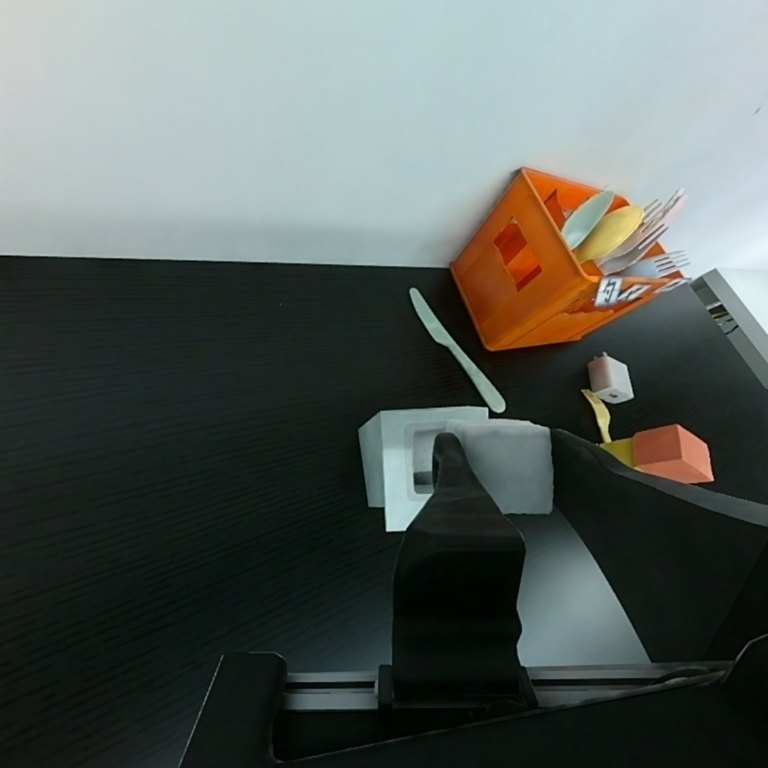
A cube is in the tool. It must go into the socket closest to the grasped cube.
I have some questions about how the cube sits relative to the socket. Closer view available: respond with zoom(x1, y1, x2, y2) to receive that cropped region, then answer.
zoom(370, 330, 540, 500)
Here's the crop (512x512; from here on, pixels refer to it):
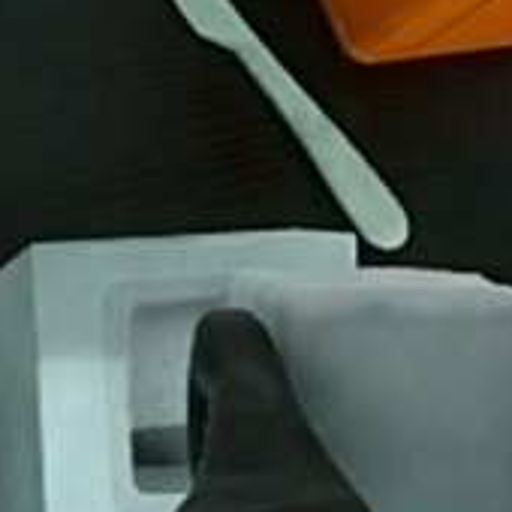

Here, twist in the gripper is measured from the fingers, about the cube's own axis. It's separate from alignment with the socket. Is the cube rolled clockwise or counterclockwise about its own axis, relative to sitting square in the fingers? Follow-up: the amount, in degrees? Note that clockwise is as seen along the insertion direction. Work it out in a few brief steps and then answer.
Across its leading end, its midline runs from (332, 267) to (335, 486)
Square in the fingers, that would run from (330, 267) to (338, 486)
So it's rolled about 1° clockwise
Answer: 1 degree clockwise

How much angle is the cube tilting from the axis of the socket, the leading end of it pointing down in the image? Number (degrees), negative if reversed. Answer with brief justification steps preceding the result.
Leading end at (334, 376)
20 mm back along its center line: (387, 405)
If it were straight, that would be at (389, 406)
The difference has a component of 1.1 px up in the image
At about 7.94 px/mm, that's 1.1 / 7.94 = 0.1 mm
Its tail end leans asin(0.1 / 20) = 0° that way
Answer: 0

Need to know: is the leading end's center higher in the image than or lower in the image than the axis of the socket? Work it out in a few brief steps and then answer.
Leading end at (334, 376), socket at (225, 393)
Gap along the axis ≈ 29.5 mm
Pushed straight in, it lands at (278, 345)
Its miss has a component of 48.2 px up in the image
Scale that way ≈ 5.42 px/mm
Offset = 48.2 / 5.42 = 8.9 mm
Answer: higher

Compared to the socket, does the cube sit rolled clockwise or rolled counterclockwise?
clockwise

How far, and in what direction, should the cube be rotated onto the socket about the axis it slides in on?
3 degrees counterclockwise

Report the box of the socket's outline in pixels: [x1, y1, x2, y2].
[121, 290, 330, 498]

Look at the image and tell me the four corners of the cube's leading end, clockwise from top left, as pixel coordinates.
(223, 266), (443, 268), (448, 488), (225, 485)

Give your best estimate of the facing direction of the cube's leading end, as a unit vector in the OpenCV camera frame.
[0.01, 0.07, 1.00]

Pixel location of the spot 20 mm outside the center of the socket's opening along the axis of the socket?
(253, 420)

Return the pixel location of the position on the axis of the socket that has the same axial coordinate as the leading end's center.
(269, 435)
